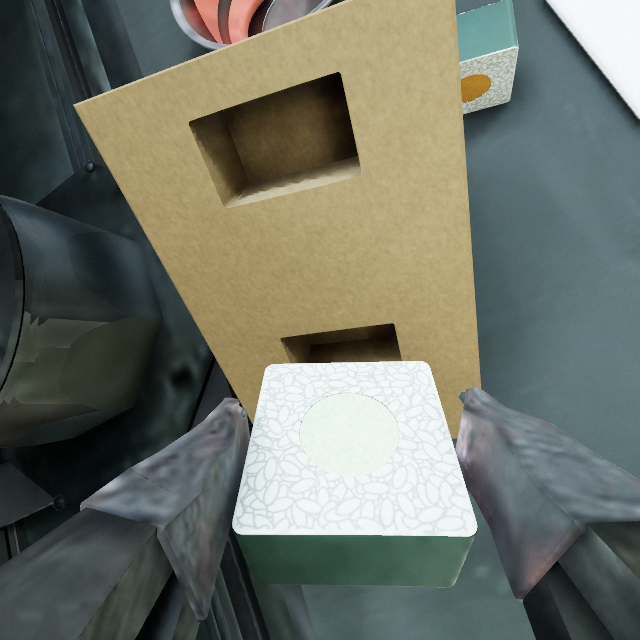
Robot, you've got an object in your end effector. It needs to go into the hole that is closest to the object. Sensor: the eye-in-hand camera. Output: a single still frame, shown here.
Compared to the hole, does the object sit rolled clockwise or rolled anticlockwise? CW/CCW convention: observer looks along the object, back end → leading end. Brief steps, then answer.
Across its leading end, its midline runs from [272, 393] to [423, 391]
Matched to the hole, that would run from [276, 404] to [422, 379]
So it's rolled about 13° clockwise
So: Clockwise

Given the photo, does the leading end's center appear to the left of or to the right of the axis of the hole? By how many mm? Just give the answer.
Right, 2.7 mm

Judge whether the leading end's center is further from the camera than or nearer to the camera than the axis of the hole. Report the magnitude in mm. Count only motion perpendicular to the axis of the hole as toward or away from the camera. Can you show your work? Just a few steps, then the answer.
Leading end at [346, 392], hole at [342, 356]
Gap along the axis ≈ 31.0 mm
Pushed straight in, it lands at [357, 318]
Its miss has a component of 40.2 px nearer to the camera
Scale that way ≈ 2.43 px/mm
Offset = 40.2 / 2.43 = 16.5 mm
So: Nearer, 16.5 mm

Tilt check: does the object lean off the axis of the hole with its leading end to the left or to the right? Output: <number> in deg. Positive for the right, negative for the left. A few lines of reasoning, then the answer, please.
Leading end at [346, 392]
30 mm back along its center line: [350, 519]
If it were straight, that would be at [329, 516]
The difference has a component of 21.4 px to the right
At about 5.62 px/mm, that's 21.4 / 5.62 = 3.8 mm
Its back end leans asin(3.8 / 30) = 7° that way, so its leading end points to the left
So: -7

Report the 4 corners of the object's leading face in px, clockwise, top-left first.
[266, 362], [428, 359], [418, 419], [277, 421]

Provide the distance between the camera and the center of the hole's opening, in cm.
12.8 cm

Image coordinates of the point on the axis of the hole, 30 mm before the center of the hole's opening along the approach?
[330, 430]
